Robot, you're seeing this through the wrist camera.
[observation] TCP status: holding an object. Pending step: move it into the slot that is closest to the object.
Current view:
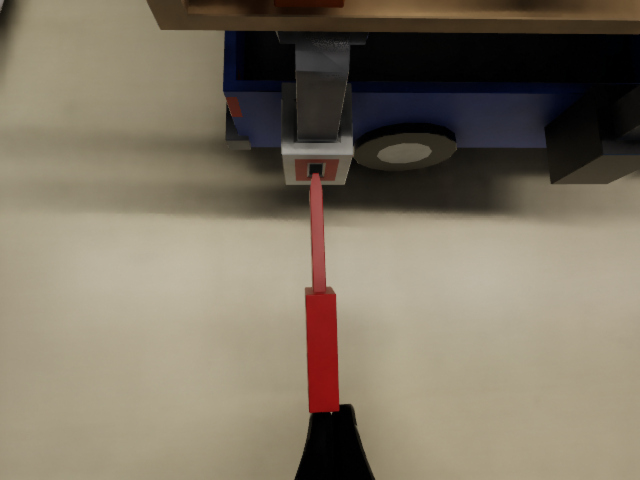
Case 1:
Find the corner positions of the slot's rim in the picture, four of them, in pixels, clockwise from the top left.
[309, 163], [324, 163], [322, 176], [308, 176]
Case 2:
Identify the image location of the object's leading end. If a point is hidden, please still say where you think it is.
[315, 174]
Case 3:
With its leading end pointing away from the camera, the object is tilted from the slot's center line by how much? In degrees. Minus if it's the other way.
-11
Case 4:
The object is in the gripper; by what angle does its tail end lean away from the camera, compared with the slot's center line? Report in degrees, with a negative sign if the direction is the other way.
11
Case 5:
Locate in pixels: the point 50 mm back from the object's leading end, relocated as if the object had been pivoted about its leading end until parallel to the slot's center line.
[315, 332]
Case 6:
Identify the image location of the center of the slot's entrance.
[316, 170]
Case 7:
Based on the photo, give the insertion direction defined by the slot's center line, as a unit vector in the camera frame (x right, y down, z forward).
[-0.01, -0.98, 0.17]
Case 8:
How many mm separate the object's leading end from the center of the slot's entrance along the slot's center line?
3 mm
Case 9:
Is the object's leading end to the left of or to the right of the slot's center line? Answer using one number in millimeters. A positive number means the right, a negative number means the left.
0
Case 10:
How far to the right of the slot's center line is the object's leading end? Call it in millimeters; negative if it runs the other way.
0
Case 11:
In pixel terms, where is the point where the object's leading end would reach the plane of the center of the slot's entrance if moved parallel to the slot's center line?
[315, 164]
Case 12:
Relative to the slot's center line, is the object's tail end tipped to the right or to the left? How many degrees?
Right, 1°
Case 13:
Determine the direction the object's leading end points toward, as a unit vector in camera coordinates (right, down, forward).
[-0.03, -1.00, -0.02]
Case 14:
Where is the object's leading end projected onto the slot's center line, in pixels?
[316, 179]
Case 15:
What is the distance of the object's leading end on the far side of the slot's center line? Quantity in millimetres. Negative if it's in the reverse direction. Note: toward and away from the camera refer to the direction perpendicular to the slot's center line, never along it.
-5
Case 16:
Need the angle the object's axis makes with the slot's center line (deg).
11°
